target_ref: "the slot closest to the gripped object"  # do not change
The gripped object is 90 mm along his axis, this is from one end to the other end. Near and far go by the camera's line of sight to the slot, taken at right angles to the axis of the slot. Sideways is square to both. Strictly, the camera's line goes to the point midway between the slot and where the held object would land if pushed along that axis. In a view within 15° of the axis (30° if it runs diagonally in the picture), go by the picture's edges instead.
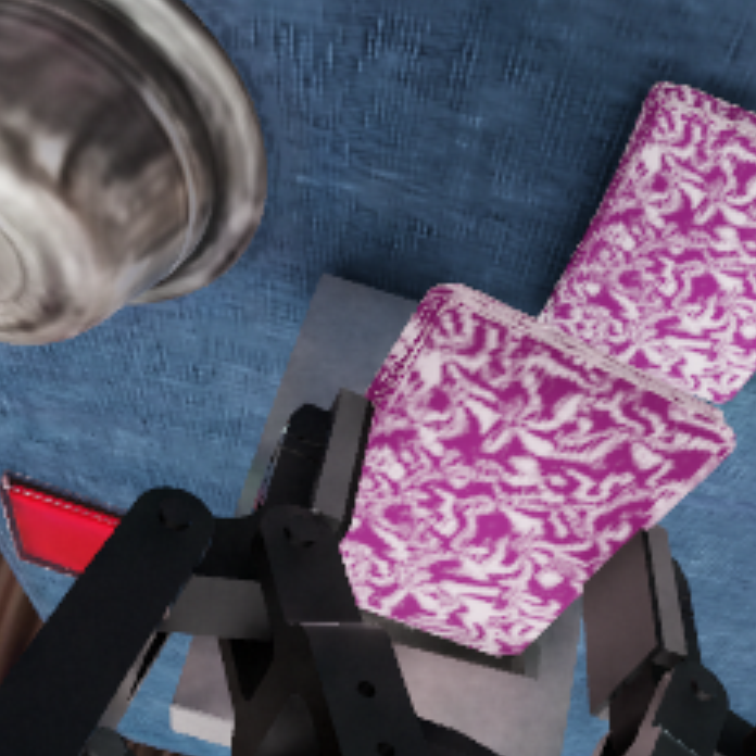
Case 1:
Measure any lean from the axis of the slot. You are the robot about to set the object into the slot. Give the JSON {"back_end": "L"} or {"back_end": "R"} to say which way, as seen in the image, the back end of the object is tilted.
{"back_end": "R"}
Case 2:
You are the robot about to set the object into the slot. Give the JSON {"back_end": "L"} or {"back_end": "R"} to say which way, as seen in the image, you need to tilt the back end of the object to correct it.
{"back_end": "L"}
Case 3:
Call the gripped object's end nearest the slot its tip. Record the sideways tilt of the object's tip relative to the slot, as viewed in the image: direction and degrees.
Left, 7°
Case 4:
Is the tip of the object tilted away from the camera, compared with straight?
No
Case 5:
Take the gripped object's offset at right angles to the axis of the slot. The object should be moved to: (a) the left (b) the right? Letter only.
b
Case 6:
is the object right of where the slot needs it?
no
